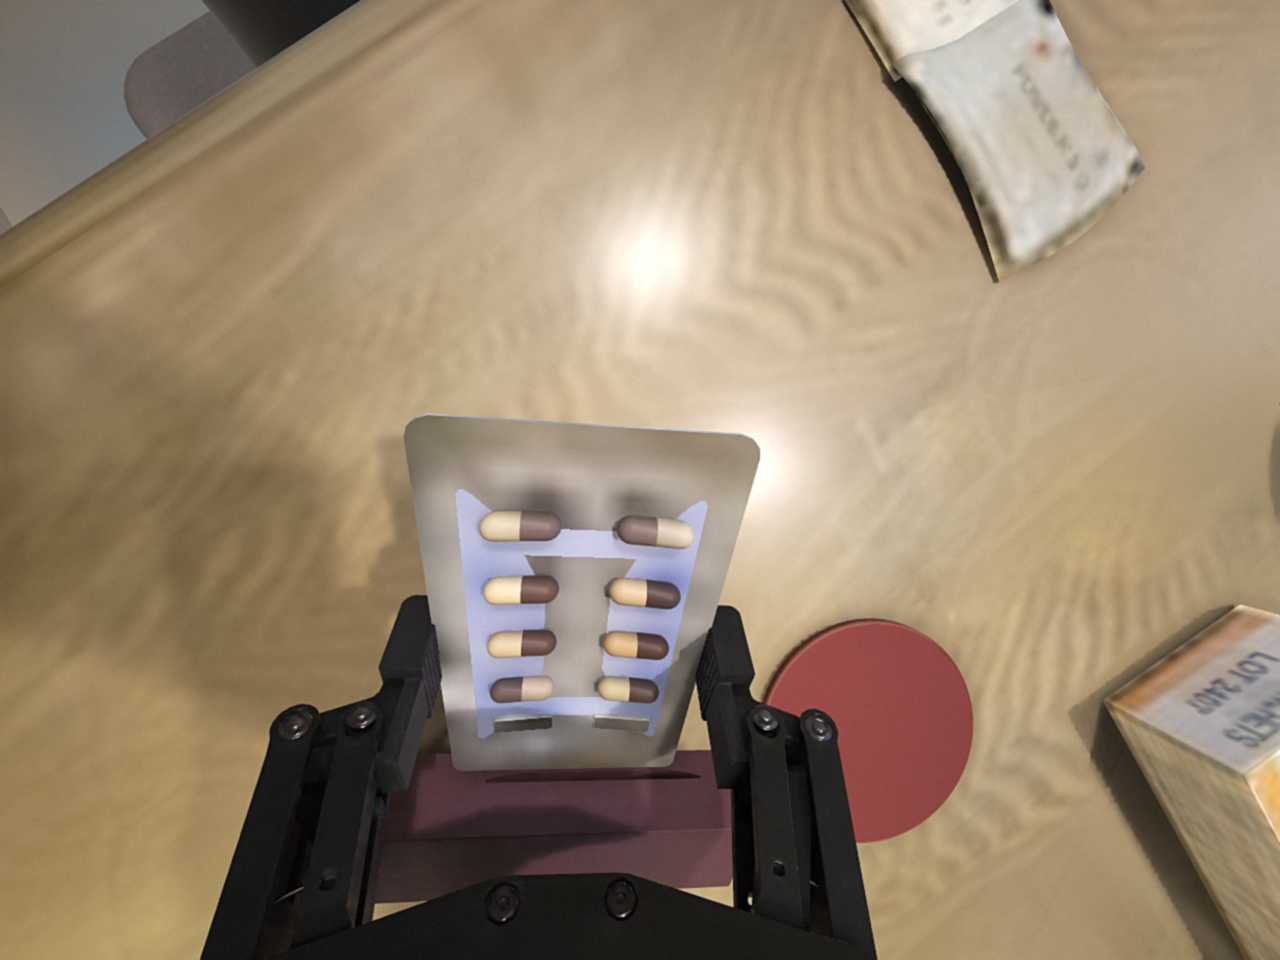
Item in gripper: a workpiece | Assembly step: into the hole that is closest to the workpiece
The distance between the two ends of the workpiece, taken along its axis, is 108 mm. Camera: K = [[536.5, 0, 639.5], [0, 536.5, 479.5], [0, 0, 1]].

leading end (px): (565,768)
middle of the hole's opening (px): (595,775)
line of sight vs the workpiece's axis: 27 degrees
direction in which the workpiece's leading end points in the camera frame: [-0.12, 0.82, 0.56]
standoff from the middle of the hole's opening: 3.1 mm
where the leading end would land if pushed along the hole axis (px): (565,775)
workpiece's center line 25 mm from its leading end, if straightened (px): (569,712)
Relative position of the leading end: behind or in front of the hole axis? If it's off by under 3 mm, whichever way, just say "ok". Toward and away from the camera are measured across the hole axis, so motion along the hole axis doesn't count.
ok
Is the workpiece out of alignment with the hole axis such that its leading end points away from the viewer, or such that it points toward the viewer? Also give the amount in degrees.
3 degrees away
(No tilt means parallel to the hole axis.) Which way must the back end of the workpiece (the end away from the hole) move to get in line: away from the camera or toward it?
Away from the camera
